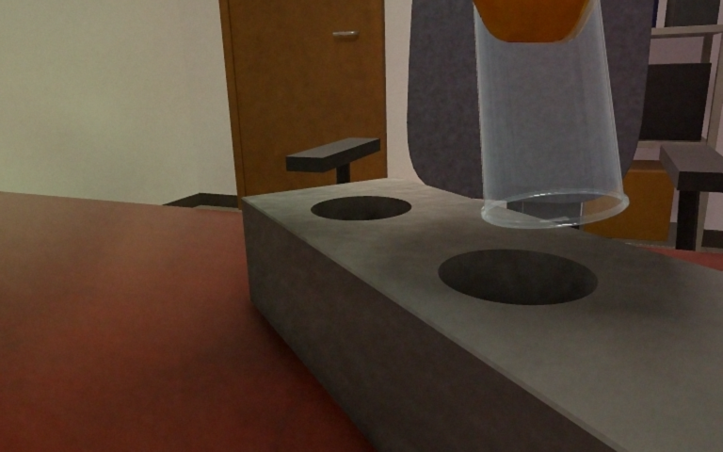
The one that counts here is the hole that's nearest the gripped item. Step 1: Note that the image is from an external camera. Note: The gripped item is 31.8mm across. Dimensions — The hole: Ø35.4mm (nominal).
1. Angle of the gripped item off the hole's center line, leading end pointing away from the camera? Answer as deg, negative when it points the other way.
0

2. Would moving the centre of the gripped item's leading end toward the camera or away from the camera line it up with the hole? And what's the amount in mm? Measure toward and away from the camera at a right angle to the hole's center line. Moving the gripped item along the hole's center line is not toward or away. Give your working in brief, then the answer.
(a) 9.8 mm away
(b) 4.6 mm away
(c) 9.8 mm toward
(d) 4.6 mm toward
Leading end at [551, 209], hole at [515, 273]
Gap along the axis ≈ 14.4 mm
Pushed straight in, it lands at [547, 269]
Its miss has a component of 6.9 px away from the camera
Scale that way ≈ 1.49 px/mm
Offset = 6.9 / 1.49 = 4.6 mm
Answer: d

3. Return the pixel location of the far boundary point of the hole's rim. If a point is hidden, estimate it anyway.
[518, 249]

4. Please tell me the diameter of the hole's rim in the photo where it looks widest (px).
161 px

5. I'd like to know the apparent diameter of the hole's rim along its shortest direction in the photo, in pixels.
55 px

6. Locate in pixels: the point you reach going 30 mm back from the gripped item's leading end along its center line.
[540, 75]

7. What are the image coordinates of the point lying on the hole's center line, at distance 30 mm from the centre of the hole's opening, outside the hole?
[521, 143]

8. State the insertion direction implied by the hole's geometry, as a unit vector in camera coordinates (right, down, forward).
[0.03, 0.96, 0.28]

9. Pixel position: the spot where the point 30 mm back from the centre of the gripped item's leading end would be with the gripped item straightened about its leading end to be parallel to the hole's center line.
[561, 73]
